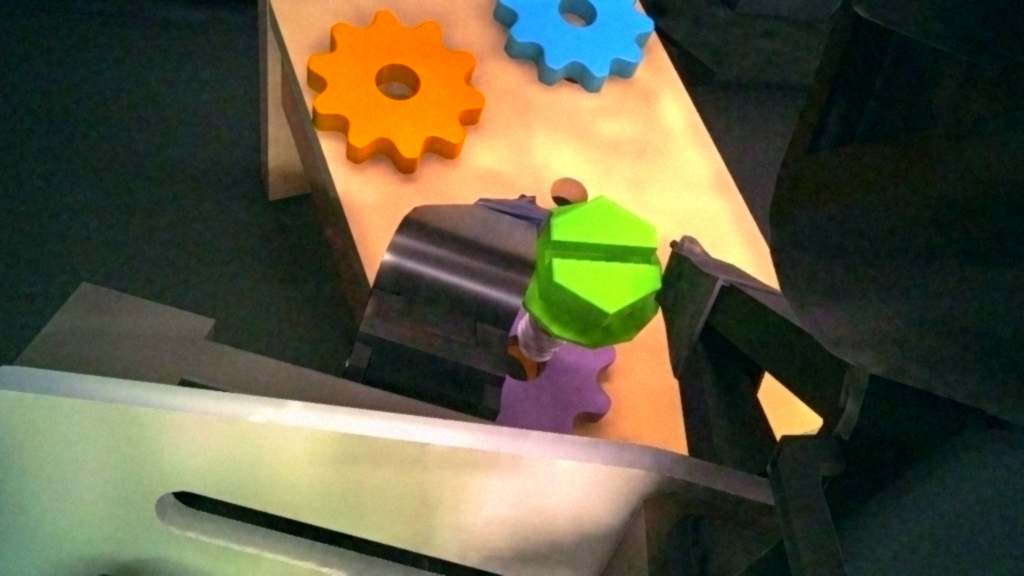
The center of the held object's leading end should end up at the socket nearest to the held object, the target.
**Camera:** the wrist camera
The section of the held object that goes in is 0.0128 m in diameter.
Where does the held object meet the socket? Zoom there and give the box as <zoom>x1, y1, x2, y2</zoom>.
<zoom>410, 220, 590, 400</zoom>
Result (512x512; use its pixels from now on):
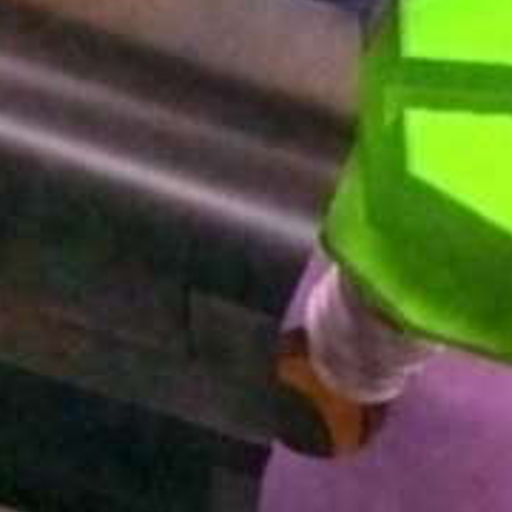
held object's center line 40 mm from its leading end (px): [487, 195]
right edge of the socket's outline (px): [388, 396]
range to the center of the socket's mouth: 24.9 cm
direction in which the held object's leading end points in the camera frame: [-0.23, 0.36, 0.90]
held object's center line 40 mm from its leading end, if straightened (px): [480, 165]
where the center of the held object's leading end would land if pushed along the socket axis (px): [355, 358]
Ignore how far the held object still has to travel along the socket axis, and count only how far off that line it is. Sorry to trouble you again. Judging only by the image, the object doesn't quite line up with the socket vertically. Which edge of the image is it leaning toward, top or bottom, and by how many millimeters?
Top, 4 mm
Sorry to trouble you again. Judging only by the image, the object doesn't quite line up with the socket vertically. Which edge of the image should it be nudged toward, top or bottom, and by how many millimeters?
Bottom, 4 mm
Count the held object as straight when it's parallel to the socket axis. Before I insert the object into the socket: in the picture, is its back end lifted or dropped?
Dropped
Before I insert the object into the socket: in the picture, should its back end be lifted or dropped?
Lifted
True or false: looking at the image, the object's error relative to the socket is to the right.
True
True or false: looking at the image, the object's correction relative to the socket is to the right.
False
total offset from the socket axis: 5 mm
